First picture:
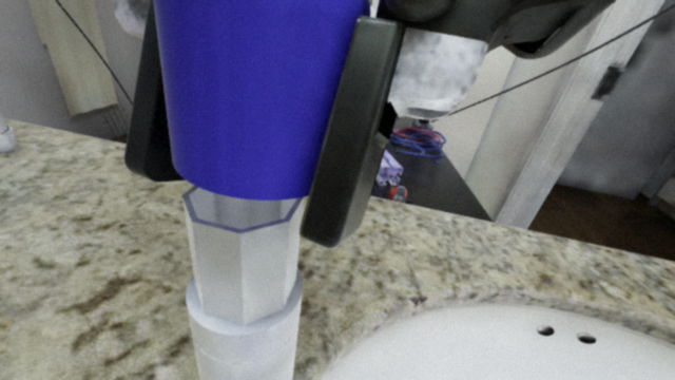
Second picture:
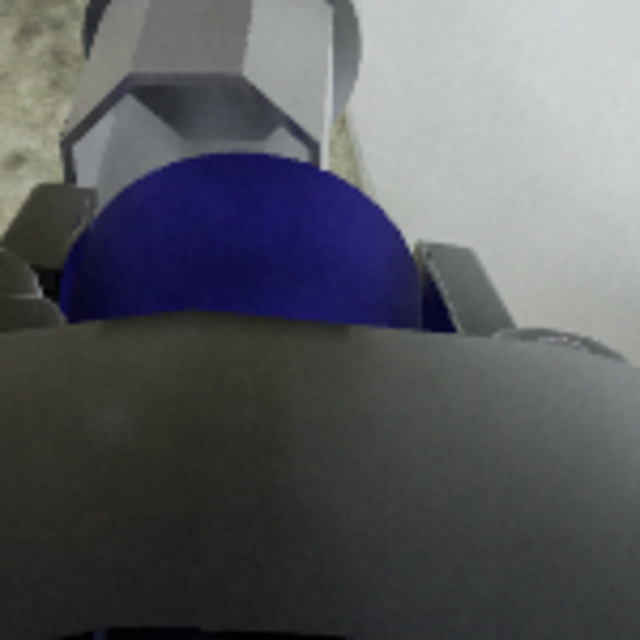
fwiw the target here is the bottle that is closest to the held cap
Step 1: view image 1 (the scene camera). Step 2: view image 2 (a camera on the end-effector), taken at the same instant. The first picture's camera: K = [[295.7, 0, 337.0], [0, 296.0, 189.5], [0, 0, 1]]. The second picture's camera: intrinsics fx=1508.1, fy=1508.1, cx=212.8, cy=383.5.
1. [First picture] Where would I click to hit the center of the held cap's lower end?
(264, 156)
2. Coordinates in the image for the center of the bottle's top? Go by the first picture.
(245, 196)
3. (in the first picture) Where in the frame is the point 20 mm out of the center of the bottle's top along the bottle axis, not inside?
(244, 122)
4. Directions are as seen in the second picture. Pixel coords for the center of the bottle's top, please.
(192, 191)
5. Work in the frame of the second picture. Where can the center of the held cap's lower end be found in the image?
(245, 304)
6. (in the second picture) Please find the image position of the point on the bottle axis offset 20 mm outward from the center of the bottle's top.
(171, 300)
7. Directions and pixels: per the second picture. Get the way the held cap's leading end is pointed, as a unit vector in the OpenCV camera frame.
[0.08, -0.63, 0.77]
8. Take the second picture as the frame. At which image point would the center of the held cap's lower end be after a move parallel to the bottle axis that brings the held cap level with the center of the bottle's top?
(255, 225)
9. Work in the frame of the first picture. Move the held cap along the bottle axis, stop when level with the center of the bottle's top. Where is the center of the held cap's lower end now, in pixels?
(263, 210)
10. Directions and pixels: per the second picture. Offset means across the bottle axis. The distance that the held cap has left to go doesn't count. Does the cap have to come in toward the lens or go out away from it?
in
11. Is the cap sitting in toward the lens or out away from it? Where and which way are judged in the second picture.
out
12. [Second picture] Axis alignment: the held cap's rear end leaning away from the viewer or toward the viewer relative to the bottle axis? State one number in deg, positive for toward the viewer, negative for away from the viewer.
1
